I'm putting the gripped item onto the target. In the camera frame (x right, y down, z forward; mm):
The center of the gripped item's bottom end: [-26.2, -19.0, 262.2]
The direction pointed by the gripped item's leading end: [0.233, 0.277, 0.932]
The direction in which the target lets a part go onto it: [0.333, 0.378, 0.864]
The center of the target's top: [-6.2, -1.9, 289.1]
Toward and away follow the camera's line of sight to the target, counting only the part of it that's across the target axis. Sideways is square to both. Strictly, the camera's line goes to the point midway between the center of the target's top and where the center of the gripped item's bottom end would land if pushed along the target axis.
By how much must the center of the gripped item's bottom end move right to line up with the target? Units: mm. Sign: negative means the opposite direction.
3.4
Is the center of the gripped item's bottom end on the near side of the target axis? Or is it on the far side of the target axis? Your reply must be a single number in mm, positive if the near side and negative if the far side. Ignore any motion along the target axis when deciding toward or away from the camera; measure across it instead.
-9.1
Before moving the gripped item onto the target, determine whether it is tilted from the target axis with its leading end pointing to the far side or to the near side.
Far side
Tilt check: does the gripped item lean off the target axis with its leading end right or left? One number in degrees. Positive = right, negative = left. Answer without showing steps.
0
